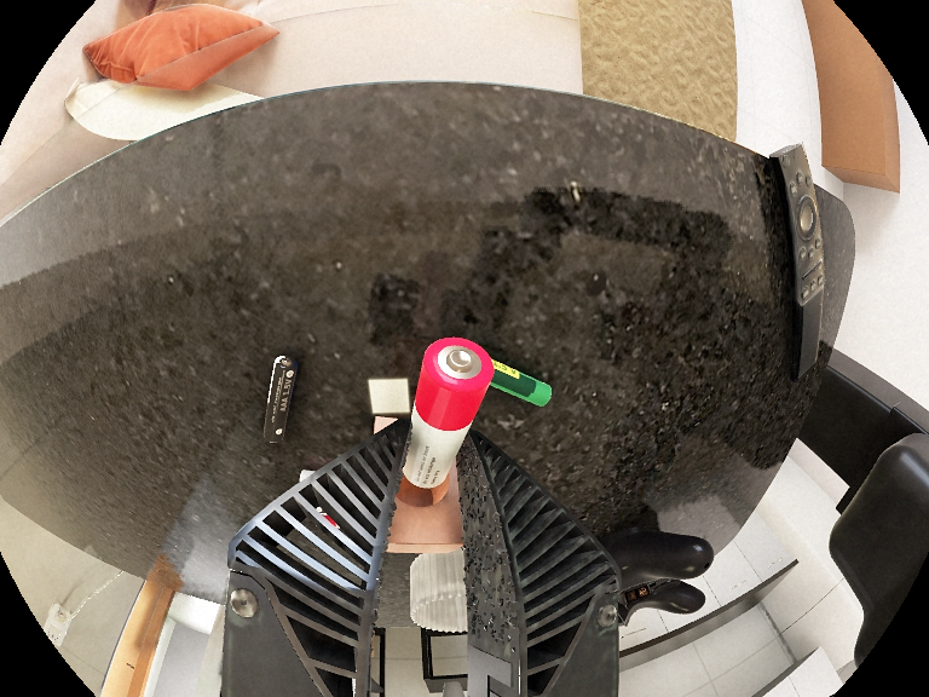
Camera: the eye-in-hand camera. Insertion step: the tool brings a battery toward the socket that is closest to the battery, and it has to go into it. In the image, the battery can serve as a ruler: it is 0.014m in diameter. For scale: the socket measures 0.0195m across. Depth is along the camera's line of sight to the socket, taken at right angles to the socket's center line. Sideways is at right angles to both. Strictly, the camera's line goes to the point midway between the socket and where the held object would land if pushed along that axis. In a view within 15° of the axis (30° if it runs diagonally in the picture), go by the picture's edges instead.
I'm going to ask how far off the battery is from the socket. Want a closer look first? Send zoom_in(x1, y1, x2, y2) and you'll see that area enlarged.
zoom_in(360, 350, 540, 530)
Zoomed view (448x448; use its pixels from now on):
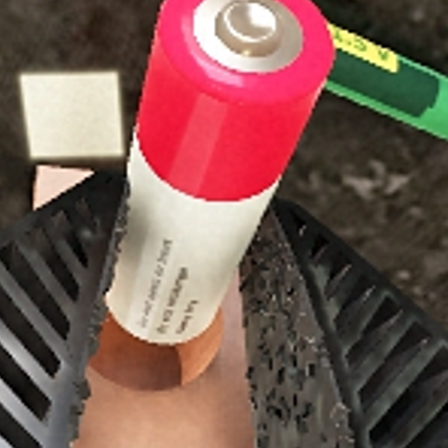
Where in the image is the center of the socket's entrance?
(146, 317)
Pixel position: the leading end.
(162, 292)
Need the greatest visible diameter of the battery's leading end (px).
115 px
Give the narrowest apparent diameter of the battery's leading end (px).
101 px
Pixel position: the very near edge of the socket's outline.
(113, 383)
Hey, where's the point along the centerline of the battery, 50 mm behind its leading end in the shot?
(251, 21)
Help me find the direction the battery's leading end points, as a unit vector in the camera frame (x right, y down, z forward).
[-0.22, 0.69, 0.69]
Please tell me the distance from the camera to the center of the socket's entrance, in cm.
11.2 cm
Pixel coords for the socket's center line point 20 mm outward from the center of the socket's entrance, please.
(172, 263)
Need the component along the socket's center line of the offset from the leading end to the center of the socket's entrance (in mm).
4.3 mm
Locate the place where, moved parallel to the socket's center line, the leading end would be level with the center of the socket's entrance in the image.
(157, 303)
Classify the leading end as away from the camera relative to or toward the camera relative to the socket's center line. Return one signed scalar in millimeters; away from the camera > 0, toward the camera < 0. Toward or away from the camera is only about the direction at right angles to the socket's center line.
2.3
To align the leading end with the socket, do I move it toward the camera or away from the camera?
toward
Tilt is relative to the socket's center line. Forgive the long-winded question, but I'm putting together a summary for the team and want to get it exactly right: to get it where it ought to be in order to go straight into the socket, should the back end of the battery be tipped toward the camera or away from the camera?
Toward
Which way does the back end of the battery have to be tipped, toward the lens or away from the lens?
Toward the lens
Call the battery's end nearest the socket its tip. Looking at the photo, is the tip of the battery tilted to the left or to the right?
To the right.
